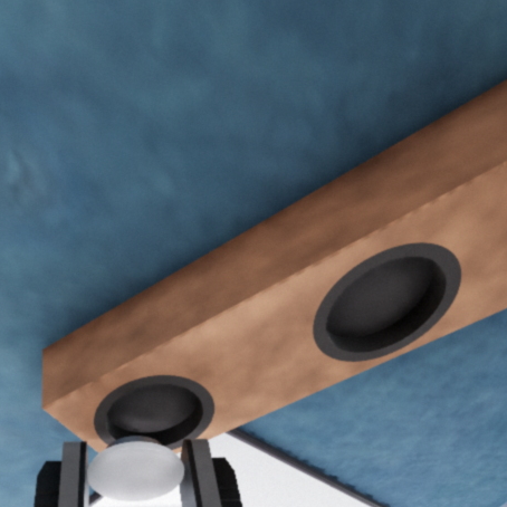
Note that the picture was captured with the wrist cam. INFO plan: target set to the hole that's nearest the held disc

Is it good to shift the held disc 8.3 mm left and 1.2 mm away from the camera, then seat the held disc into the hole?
Not yet. That move goes the wrong way. Tilt the held disc's rear end 4 degrees right, pivoting on its leading end. Shift the held disc 8.3 mm right and 1.2 mm away from the camera. Then slide it straight in.
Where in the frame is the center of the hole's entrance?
(154, 418)
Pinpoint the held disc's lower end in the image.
(134, 454)
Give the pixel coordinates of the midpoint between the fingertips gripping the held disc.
(135, 474)
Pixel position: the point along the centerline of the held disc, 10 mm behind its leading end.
(136, 481)
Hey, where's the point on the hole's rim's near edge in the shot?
(150, 385)
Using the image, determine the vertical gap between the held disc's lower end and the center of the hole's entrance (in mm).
13.8 mm
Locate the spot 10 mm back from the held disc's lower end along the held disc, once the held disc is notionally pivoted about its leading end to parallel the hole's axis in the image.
(138, 481)
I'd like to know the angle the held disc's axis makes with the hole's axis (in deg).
4 degrees
